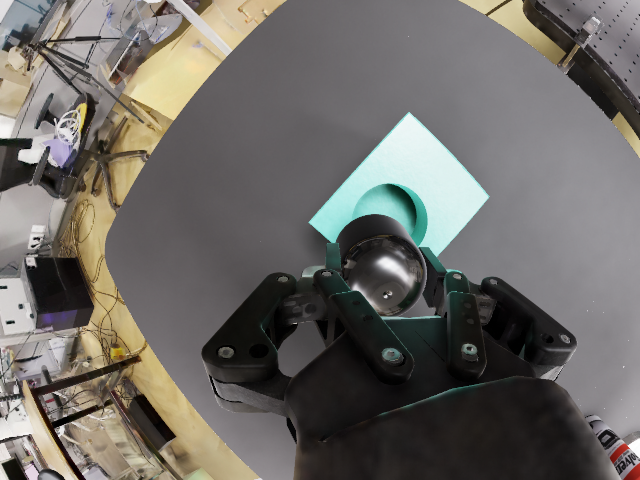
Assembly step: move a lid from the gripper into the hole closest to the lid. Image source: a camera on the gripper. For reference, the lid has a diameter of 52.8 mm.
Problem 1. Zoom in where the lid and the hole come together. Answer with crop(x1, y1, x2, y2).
crop(240, 120, 490, 370)
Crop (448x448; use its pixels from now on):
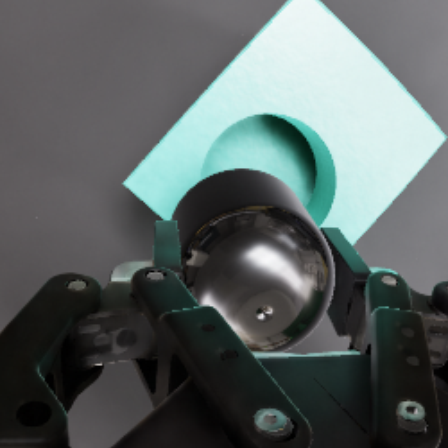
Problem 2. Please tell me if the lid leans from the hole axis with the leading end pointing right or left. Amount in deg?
Left, 3°
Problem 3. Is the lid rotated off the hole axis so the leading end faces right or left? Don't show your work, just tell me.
Left
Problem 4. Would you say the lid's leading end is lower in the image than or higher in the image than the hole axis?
Lower
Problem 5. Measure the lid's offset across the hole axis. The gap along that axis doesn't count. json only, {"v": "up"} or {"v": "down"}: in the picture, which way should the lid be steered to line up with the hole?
{"v": "up"}
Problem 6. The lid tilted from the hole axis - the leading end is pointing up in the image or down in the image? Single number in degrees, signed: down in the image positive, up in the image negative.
-10
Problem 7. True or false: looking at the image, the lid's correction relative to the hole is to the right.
True
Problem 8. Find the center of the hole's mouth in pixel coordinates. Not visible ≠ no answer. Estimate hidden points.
(269, 183)
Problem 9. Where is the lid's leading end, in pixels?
(238, 235)
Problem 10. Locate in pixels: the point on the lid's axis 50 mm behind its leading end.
(262, 308)
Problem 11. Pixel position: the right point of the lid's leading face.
(305, 235)
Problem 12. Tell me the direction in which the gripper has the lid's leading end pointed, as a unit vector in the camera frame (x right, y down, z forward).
[0.03, -0.38, 0.93]
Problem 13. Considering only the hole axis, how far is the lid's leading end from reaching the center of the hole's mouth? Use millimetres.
Hard to tell from nearly end-on: probably 0 to 16 mm. A side view would settle it.
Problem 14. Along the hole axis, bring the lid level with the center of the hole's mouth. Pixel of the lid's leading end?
(236, 232)
